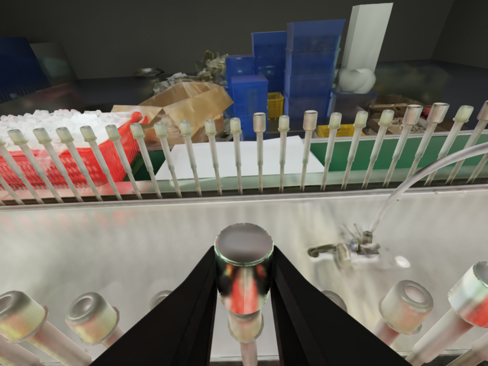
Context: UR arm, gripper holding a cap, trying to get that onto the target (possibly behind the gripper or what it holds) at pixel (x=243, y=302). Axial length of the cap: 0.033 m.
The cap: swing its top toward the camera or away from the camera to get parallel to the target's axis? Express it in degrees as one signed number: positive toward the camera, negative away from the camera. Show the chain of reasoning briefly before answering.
If it were straight, the cap would be seen about 28° from end-on
It's seen about 35° from end-on
Its top leans 35 - 28 = 7° away from the camera, so its bottom points toward the camera
Answer: 7

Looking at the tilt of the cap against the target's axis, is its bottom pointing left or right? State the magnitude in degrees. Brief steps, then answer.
Bottom at (243, 288)
30 mm back along its center line: (244, 244)
If it were straight, that would be at (240, 251)
The difference has a component of 4.8 px right
At about 2.35 px/mm, that's 4.8 / 2.35 = 2.0 mm
Its top leans asin(2.0 / 30) = 4° that way, so its bottom points left
Answer: left, 4 degrees

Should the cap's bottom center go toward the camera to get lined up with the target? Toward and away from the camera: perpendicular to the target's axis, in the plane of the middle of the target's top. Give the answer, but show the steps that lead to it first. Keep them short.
Bottom at (243, 288), target at (243, 302)
Gap along the axis ≈ 27.4 mm
Pushed straight on, it lands at (246, 312)
Its miss has a component of 10.7 px toward the camera
Scale that way ≈ 1.8 px/mm
Offset = 10.7 / 1.8 = 5.9 mm
Answer: no
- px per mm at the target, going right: 1.7
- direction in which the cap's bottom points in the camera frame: [-0.01, 0.88, 0.48]
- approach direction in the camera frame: [0.05, 0.81, 0.59]
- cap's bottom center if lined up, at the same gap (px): (240, 277)
